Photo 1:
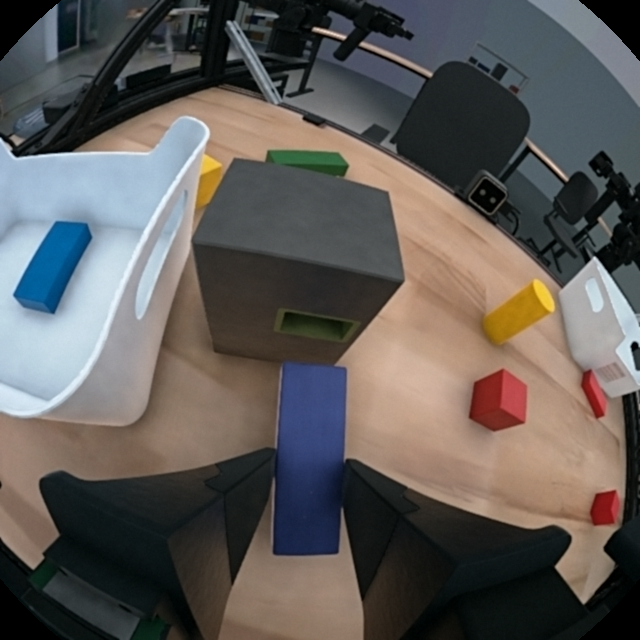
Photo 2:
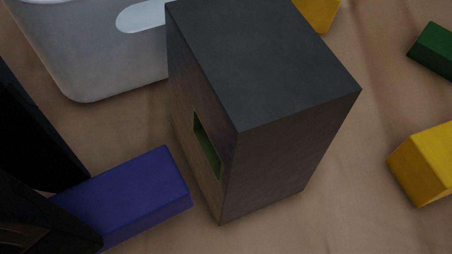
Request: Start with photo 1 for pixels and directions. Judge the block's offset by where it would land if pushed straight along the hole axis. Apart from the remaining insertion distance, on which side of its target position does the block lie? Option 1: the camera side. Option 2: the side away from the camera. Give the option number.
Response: 2
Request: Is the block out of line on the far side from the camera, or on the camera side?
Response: On the far side from the camera, 12.1 mm.
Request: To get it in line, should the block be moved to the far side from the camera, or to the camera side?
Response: To the camera side, 12.1 mm.
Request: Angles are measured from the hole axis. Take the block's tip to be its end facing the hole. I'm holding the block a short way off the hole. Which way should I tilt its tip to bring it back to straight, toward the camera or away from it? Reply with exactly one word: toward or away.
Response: away
